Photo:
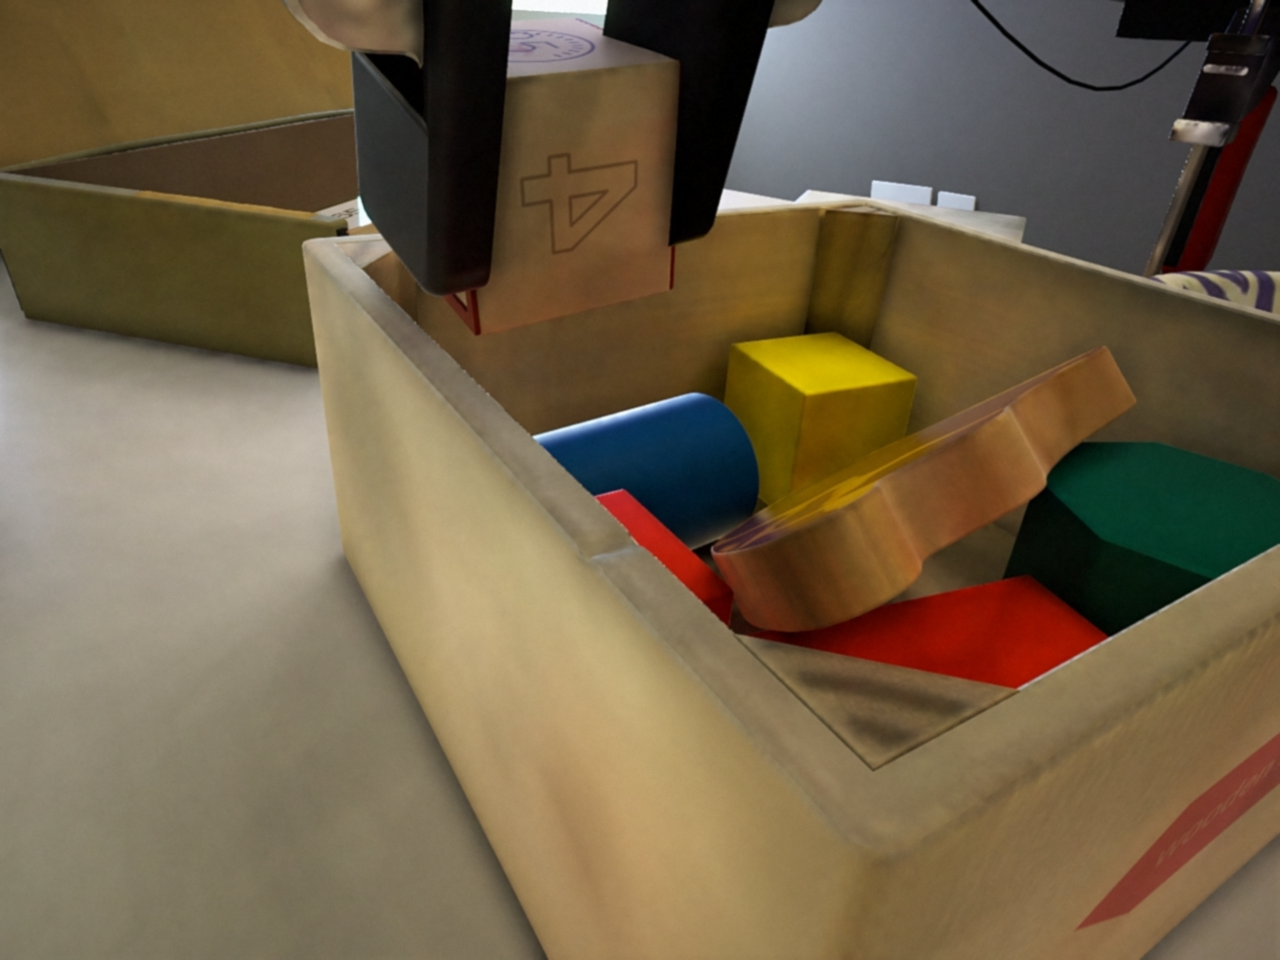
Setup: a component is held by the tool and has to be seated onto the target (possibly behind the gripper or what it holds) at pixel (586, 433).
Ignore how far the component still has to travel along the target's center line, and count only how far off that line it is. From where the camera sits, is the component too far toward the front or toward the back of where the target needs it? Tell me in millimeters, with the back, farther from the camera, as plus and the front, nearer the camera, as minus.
-9.8 mm
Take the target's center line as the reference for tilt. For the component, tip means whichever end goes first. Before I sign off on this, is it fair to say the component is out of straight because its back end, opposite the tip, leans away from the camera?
No
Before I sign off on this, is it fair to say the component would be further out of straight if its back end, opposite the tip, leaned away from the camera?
No
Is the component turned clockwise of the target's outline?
Yes.
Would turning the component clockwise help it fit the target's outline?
No.
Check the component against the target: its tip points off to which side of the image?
Right
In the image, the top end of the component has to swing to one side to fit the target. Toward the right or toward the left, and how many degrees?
Toward the right, 2°
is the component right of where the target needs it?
no
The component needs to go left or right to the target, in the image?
Right
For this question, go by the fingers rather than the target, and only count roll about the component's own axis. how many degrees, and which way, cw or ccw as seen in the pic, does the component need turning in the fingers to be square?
7° ccw
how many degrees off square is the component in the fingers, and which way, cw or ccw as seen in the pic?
7° cw
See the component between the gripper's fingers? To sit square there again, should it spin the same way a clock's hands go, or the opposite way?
It should spin the opposite way to a clock's hands, by 7°.
